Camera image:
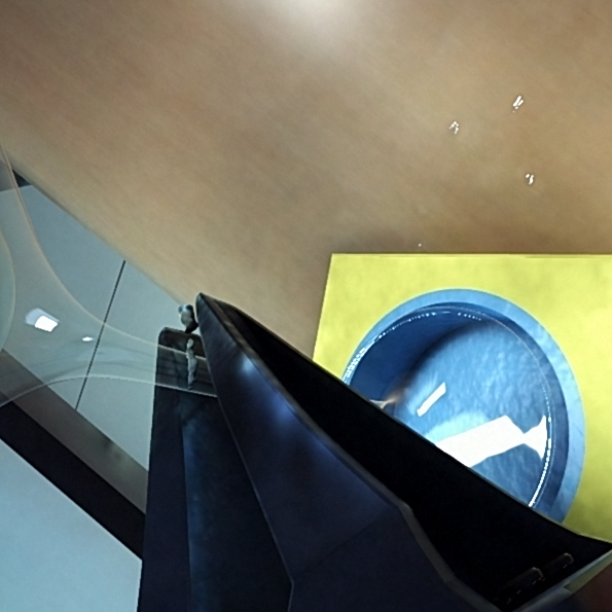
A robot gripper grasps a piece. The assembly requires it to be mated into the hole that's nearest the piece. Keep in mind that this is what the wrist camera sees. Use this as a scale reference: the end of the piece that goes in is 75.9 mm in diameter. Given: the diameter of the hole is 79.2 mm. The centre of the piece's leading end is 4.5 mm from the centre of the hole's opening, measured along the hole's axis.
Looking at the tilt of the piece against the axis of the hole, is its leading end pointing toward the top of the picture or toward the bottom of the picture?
down
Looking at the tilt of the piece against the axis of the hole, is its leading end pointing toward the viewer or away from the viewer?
away
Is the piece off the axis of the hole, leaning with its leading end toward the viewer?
no
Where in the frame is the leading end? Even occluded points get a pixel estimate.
[428, 430]
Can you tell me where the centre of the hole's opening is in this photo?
[438, 430]
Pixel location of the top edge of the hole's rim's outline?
[441, 302]
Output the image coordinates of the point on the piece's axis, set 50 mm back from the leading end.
[318, 405]
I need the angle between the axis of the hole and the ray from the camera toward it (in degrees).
32 degrees
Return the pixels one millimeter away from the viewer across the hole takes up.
2.8
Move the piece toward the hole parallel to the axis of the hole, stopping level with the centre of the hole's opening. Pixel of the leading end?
[436, 430]
